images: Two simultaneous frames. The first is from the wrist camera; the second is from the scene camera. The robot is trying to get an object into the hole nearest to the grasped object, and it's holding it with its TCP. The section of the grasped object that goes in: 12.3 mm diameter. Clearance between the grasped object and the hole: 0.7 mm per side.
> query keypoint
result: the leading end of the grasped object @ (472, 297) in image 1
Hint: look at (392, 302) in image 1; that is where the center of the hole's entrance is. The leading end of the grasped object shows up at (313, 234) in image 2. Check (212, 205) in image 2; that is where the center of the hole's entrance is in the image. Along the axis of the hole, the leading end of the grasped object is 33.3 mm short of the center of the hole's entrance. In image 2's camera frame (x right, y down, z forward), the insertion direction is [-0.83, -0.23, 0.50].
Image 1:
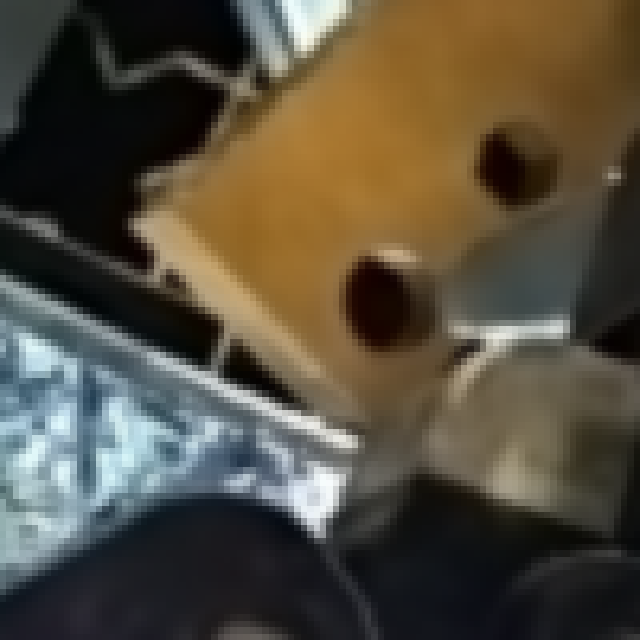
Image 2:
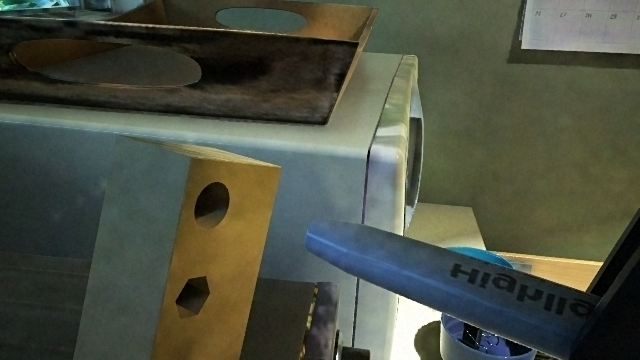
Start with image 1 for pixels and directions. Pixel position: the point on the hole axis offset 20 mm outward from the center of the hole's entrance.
(446, 297)
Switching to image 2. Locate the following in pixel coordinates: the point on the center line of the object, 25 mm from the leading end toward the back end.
(407, 267)
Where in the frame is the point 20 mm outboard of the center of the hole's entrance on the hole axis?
(268, 225)
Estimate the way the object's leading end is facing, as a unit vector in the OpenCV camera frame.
[-0.86, -0.26, 0.45]
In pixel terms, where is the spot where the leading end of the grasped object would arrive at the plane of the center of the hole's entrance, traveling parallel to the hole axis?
(216, 200)
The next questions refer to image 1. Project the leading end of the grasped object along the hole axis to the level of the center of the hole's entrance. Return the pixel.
(378, 304)
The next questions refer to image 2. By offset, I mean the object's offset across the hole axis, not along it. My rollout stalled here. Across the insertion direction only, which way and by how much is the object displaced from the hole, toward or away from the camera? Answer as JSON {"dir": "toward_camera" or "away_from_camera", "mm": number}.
{"dir": "away_from_camera", "mm": 0.8}
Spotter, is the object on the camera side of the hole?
No
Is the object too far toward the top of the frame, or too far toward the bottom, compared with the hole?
Too far toward the top
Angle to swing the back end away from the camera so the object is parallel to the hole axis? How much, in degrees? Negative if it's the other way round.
-3.7
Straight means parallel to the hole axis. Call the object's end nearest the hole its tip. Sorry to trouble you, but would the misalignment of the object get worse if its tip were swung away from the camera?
No
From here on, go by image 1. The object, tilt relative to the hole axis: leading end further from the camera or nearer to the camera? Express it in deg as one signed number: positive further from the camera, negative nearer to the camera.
1.4
